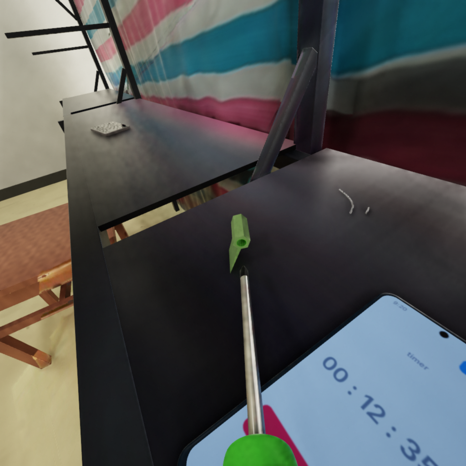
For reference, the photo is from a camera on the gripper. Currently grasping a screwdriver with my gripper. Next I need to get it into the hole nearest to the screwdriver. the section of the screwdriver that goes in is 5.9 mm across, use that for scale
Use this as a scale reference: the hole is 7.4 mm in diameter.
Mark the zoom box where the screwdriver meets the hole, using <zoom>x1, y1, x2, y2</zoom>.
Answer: <zoom>190, 210, 290, 310</zoom>
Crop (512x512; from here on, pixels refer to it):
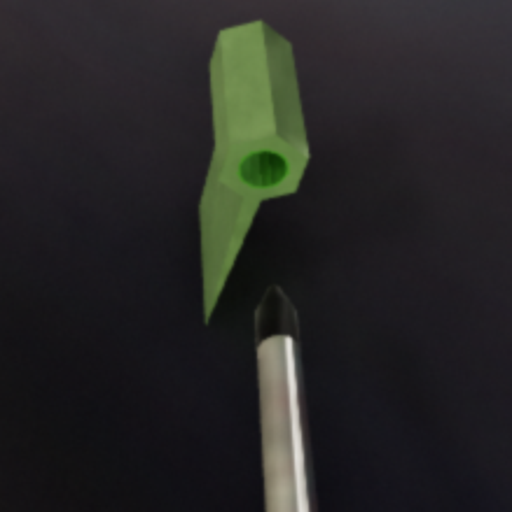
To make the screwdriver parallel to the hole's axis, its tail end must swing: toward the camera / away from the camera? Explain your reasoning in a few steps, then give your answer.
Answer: If it were straight, the screwdriver would be seen about 48° from end-on
It's seen about 32° from end-on
Its tail end leans 48 - 32 = 16° toward the camera, so its leading end points away from the camera
Answer: away
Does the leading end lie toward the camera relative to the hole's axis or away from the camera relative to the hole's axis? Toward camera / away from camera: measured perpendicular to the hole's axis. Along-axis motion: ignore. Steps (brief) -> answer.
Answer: Leading end at [273, 288], hole at [263, 169]
Gap along the axis ≈ 19.8 mm
Pushed straight in, it lands at [263, 195]
Its miss has a component of 26.3 px away from the camera
Scale that way ≈ 4.68 px/mm
Offset = 26.3 / 4.68 = 5.6 mm
Answer: away
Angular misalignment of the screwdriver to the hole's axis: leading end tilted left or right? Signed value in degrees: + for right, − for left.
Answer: 1
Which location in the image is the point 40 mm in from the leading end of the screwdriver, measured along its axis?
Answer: [288, 476]
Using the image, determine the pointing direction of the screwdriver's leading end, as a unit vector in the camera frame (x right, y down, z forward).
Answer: [0.00, -0.41, 0.91]
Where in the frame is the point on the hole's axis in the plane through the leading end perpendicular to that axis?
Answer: [274, 261]
